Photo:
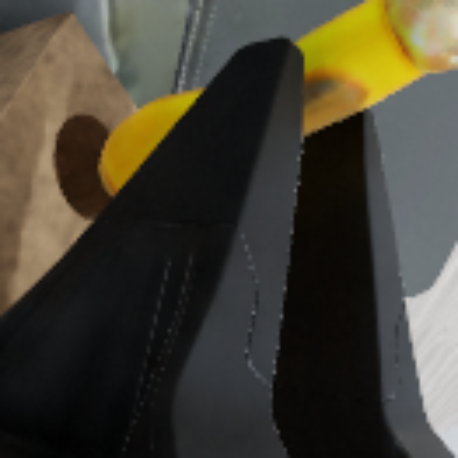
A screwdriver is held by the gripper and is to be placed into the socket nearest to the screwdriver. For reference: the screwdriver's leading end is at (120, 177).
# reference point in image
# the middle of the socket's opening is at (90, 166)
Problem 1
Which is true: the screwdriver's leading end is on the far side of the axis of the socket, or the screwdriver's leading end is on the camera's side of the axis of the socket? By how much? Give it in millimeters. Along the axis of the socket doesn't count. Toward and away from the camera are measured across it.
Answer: far side, 0.6 mm
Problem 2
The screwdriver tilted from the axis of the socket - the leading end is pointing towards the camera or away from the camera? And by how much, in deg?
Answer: away, 7°
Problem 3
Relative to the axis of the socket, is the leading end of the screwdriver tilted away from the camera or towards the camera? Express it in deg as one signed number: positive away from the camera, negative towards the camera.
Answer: 7
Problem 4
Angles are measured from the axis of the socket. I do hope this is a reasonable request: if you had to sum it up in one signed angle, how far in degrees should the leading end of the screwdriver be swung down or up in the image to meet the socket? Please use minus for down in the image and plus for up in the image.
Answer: +13°
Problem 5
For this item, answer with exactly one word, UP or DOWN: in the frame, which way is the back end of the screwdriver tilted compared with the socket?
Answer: UP
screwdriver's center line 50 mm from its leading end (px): (322, 77)
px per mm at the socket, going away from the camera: 3.0
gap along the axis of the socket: 6.9 mm
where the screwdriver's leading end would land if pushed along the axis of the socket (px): (95, 181)
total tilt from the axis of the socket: 15°
